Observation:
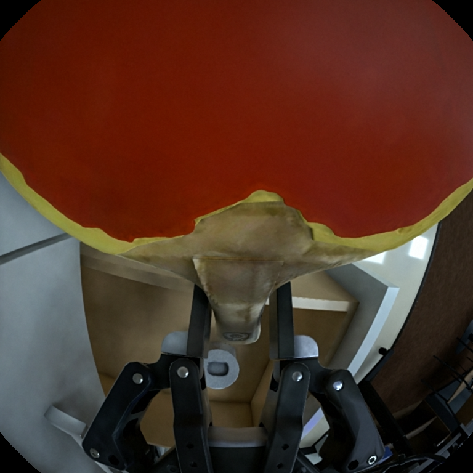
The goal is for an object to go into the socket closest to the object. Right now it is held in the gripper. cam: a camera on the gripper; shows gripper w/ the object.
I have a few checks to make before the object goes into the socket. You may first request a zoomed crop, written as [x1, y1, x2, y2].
[110, 170, 370, 430]
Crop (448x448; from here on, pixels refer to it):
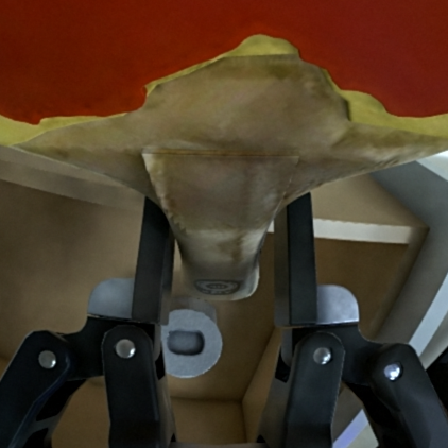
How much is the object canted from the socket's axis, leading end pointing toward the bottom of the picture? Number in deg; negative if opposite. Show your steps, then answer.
Leading end at (219, 273)
50 mm back along its center line: (224, 235)
If it were straight, that would be at (241, 221)
The difference has a component of 14.1 px toward the bottom of the picture
At about 2.91 px/mm, that's 14.1 / 2.91 = 4.8 mm
Its tail end leans asin(4.8 / 50) = 6° that way, so its leading end points toward the top of the picture
Answer: -6
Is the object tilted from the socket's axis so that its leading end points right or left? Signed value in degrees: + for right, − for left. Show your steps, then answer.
Leading end at (219, 273)
50 mm back along its center line: (224, 235)
If it were straight, that would be at (241, 221)
The difference has a component of 17.6 px left
At about 3.25 px/mm, that's 17.6 / 3.25 = 5.4 mm
Its tail end leans asin(5.4 / 50) = 6° that way, so its leading end points right
Answer: 6
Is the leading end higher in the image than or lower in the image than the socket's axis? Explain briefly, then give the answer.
Leading end at (219, 273), socket at (185, 342)
Gap along the axis ≈ 197.3 mm
Pushed straight in, it lands at (189, 339)
Its miss has a component of 2.5 px toward the top of the picture
Scale that way ≈ 1.03 px/mm
Offset = 2.5 / 1.03 = 2.4 mm
Answer: Higher
